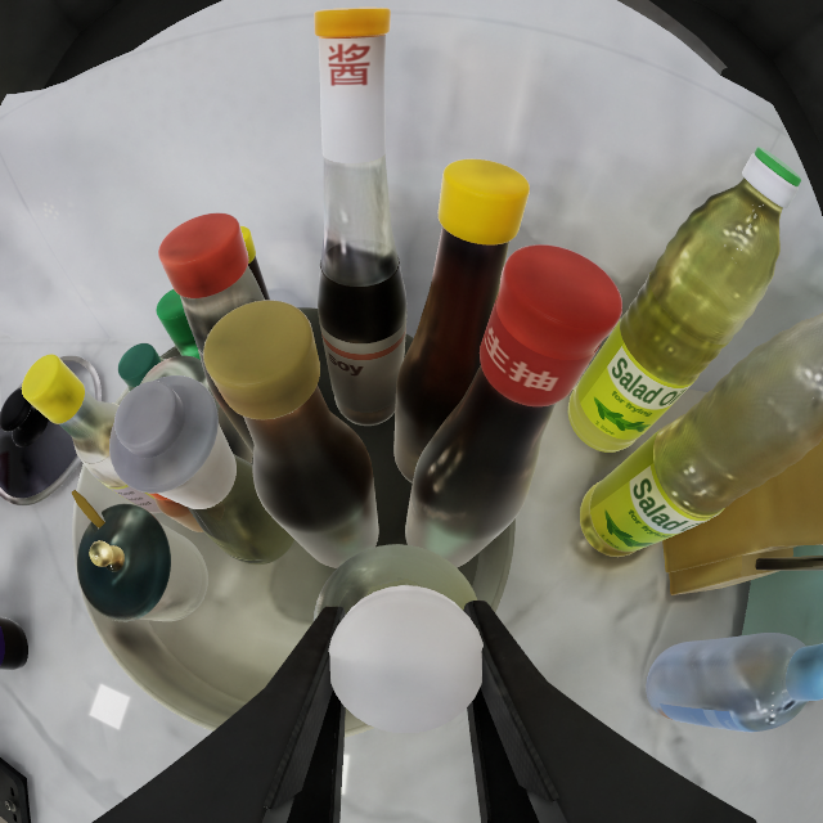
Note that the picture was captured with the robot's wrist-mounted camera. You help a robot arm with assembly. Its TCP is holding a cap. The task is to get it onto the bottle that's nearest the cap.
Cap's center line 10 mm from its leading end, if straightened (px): (407, 655)
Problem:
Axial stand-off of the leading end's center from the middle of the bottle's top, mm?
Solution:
Can't tell exactly from nearly end-on: roughly 12 to 24 mm. A look from the side would settle it.
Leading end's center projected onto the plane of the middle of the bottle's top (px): (403, 648)
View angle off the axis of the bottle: 1 degree
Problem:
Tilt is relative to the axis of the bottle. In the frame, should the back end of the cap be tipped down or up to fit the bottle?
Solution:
up
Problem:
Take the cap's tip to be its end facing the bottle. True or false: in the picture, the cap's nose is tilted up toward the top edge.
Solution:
True
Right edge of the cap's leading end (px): (477, 650)
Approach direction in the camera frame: [-0.05, 0.50, 0.86]
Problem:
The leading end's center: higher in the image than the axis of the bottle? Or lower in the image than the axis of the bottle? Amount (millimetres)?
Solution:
Lower, 6.1 mm
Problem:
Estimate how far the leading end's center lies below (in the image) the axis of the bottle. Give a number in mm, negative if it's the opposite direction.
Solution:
6.1
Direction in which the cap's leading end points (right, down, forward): [-0.03, 0.32, 0.95]
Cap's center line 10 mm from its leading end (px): (407, 665)
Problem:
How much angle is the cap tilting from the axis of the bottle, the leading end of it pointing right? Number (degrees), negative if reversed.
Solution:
1
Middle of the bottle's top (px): (400, 625)
